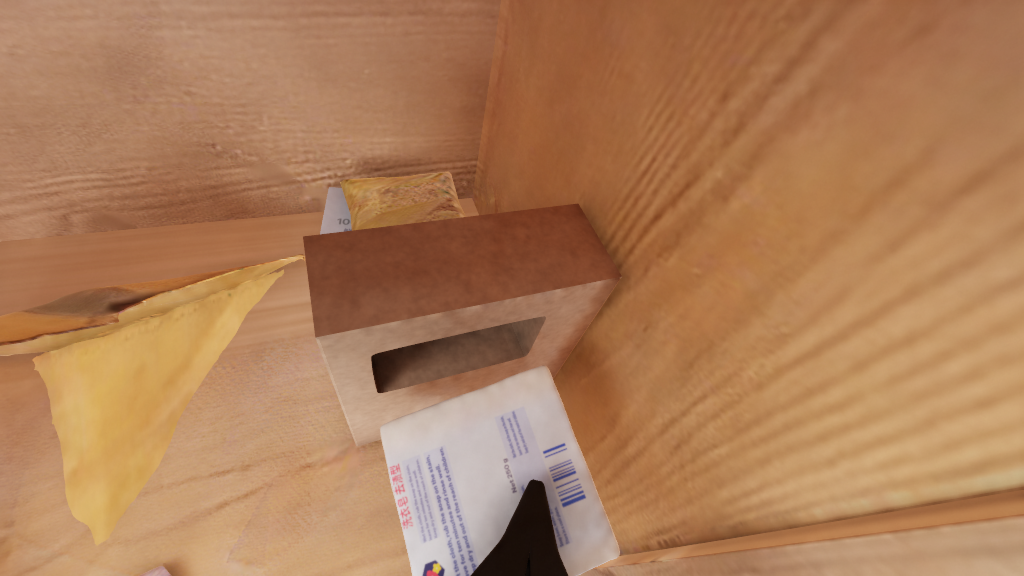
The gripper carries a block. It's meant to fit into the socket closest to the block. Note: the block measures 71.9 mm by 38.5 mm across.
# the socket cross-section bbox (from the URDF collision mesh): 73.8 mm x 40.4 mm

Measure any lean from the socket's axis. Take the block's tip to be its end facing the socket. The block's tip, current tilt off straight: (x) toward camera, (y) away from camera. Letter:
x
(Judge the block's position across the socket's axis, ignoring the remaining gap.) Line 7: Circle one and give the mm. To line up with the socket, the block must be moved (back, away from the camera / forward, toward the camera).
Forward, toward the camera, 10 mm
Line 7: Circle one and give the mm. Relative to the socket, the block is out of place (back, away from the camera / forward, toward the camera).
Back, away from the camera, 10 mm
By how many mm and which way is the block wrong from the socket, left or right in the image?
3 mm left
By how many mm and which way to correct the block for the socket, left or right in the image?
3 mm right
